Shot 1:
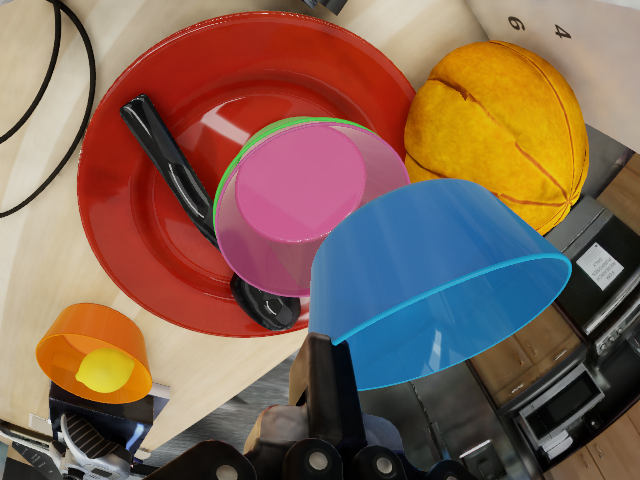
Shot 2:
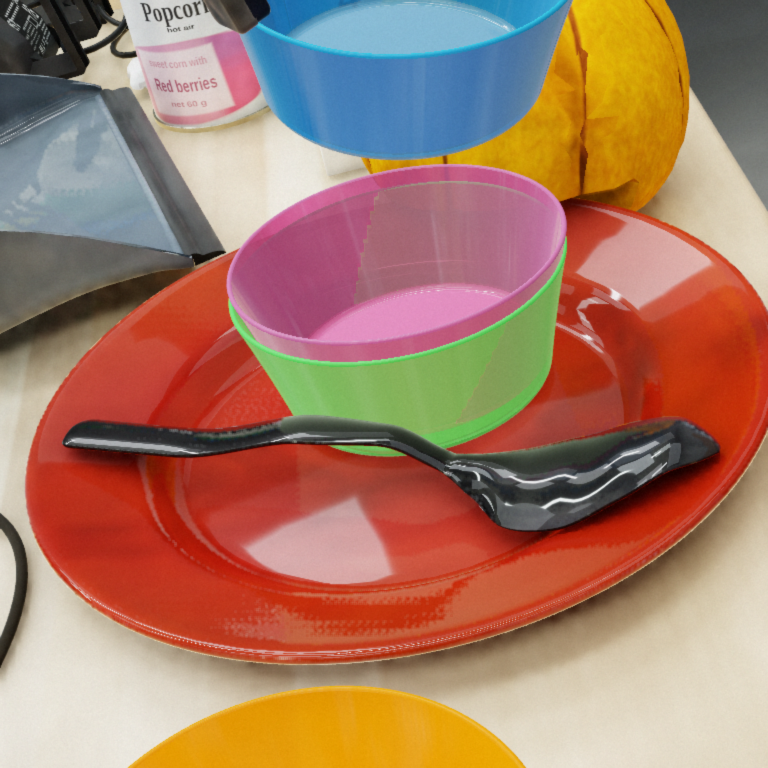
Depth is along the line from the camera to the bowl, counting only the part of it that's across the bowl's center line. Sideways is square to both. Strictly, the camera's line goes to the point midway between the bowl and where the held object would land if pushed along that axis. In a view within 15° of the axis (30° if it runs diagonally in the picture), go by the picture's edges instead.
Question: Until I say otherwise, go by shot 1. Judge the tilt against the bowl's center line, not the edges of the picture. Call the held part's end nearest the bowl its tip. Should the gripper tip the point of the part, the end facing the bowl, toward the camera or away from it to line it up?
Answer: Away from it
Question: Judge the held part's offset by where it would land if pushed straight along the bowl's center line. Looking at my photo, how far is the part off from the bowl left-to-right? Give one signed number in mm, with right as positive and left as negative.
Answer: +32.0 mm
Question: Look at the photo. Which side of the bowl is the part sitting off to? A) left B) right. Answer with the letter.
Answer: B
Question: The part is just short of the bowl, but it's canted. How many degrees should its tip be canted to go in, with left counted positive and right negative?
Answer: +9°
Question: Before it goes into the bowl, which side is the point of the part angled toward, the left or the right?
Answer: It's angled toward the right.
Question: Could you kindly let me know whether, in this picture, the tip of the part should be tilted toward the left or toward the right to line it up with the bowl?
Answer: The tip should be tilted toward the left.
